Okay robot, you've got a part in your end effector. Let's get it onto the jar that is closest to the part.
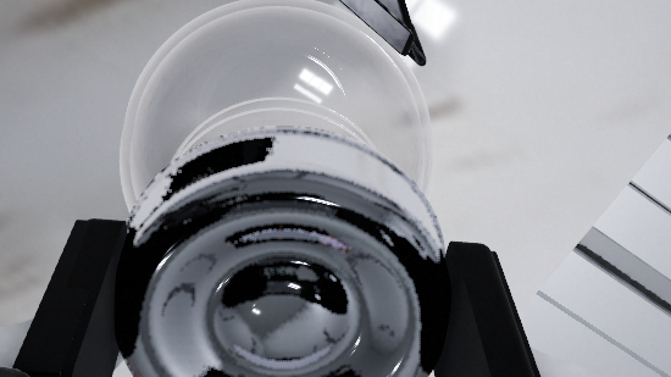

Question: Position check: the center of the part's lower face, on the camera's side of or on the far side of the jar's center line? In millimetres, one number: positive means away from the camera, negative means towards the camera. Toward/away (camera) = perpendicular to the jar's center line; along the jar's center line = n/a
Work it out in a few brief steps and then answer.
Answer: Leading end at (283, 271), jar at (278, 234)
Gap along the axis ≈ 31.6 mm
Pushed straight on, it lands at (283, 198)
Its miss has a component of 36.5 px towards the camera
Scale that way ≈ 4.68 px/mm
Offset = 36.5 / 4.68 = 7.8 mm
Answer: -7.8
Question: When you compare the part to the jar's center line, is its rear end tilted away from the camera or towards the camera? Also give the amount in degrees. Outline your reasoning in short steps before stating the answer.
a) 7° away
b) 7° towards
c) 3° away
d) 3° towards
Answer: Leading end at (283, 271)
10 mm back along its center line: (283, 308)
If it were straight, that would be at (283, 301)
The difference has a component of 7.3 px away from the camera
At about 5.82 px/mm, that's 7.3 / 5.82 = 1.3 mm
Its rear end leans asin(1.3 / 10) = 7° that way, so its leading end points towards the camera
Answer: a
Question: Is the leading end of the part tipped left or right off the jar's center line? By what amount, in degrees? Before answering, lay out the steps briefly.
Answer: Leading end at (283, 271)
10 mm back along its center line: (283, 308)
If it were straight, that would be at (283, 301)
The difference has a component of 0.3 px left
At about 6.57 px/mm, that's 0.3 / 6.57 = 0.0 mm
Its rear end leans asin(0.0 / 10) = 0° that way
Answer: 0°
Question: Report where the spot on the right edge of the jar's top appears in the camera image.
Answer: (398, 234)
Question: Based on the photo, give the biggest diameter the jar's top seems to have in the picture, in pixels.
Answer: 240
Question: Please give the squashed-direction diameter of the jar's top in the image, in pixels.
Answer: 215
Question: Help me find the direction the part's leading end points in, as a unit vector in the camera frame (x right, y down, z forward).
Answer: [-0.05, -0.45, 0.89]
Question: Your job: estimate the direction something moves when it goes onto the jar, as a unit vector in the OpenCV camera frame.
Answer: [-0.06, -0.33, 0.94]
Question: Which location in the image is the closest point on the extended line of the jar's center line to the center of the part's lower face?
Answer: (277, 313)
